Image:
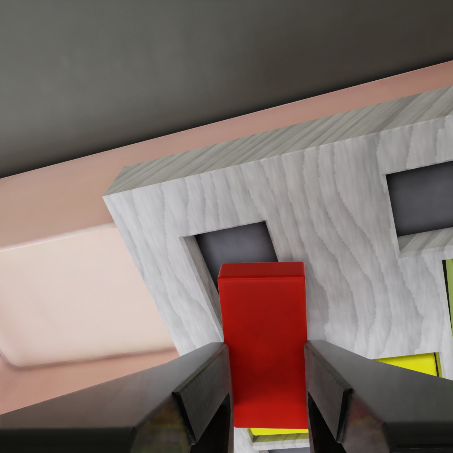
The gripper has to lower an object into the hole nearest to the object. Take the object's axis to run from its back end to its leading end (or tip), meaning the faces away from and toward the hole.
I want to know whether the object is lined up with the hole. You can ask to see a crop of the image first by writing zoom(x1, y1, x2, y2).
zoom(90, 173, 370, 453)
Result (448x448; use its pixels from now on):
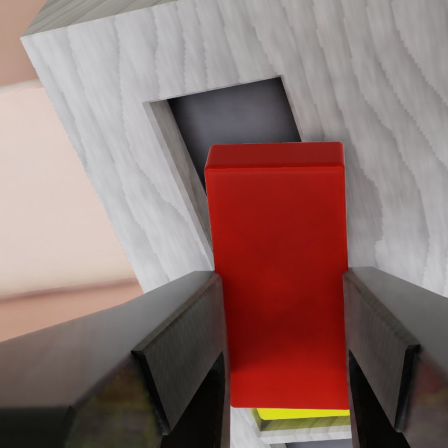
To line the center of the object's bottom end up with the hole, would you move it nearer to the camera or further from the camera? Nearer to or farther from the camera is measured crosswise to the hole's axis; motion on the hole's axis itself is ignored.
nearer
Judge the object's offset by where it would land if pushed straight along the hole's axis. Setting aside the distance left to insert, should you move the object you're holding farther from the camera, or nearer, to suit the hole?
Nearer
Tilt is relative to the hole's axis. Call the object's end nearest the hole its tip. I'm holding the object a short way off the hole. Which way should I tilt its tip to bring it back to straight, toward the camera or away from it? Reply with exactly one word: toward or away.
toward
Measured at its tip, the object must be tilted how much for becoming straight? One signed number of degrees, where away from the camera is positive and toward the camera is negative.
-9°
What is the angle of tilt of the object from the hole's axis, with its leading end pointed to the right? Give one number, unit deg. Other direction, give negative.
-1
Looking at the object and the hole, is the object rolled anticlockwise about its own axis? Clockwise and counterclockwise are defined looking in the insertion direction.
no
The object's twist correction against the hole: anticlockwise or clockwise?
The twist correction is anticlockwise.
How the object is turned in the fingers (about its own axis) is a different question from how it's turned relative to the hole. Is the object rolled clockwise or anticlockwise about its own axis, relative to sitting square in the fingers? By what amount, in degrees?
0°
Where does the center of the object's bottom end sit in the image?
x=284, y=266
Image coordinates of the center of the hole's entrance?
x=255, y=206
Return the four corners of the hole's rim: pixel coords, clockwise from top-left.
x=144, y=103, x=281, y=76, x=353, y=297, x=233, y=311
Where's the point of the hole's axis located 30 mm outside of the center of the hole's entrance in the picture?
x=230, y=352
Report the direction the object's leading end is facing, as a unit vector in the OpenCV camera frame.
[0.11, -0.40, 0.91]
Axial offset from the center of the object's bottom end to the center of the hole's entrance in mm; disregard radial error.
12 mm
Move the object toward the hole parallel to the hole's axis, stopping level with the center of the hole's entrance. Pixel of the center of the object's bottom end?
x=290, y=215
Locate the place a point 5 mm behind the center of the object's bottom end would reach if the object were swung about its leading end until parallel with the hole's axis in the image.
x=281, y=290
